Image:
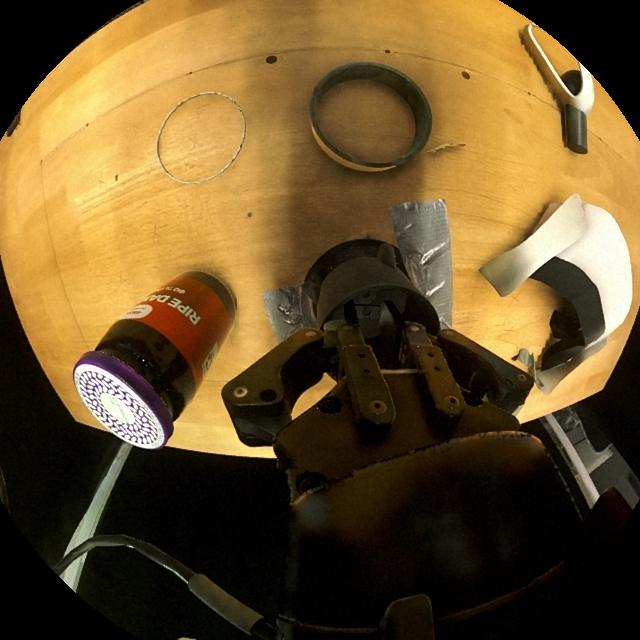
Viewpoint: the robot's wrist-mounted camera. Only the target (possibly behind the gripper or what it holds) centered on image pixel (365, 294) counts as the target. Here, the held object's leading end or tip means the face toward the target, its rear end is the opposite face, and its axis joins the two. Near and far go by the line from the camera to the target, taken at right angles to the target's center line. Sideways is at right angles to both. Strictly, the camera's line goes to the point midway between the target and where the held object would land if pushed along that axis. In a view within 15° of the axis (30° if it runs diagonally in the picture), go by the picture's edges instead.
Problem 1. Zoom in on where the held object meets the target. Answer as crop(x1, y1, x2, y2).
crop(310, 250, 410, 350)
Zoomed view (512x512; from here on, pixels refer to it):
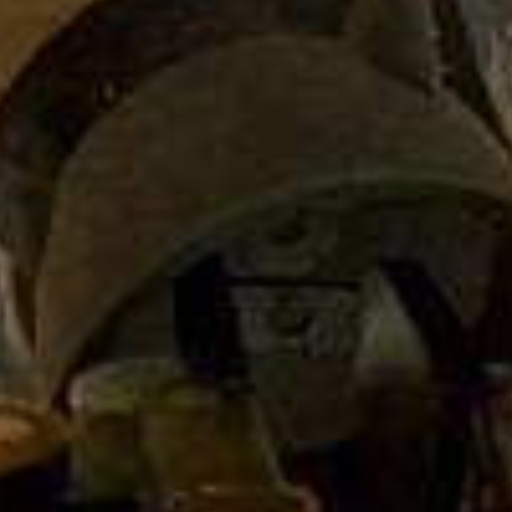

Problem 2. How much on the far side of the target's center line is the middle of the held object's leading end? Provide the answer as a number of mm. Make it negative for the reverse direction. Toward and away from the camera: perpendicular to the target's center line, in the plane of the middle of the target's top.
-3.2

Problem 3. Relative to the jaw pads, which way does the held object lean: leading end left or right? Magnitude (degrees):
Unclear from this view: probably between 16° left and 39° right. I'd look again from closer, or from another side.
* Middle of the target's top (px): (285, 225)
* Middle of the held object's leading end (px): (286, 311)
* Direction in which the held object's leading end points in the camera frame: [0.01, -0.48, 0.88]
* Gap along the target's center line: 33.5 mm
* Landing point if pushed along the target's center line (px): (251, 219)
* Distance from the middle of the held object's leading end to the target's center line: 5.6 mm
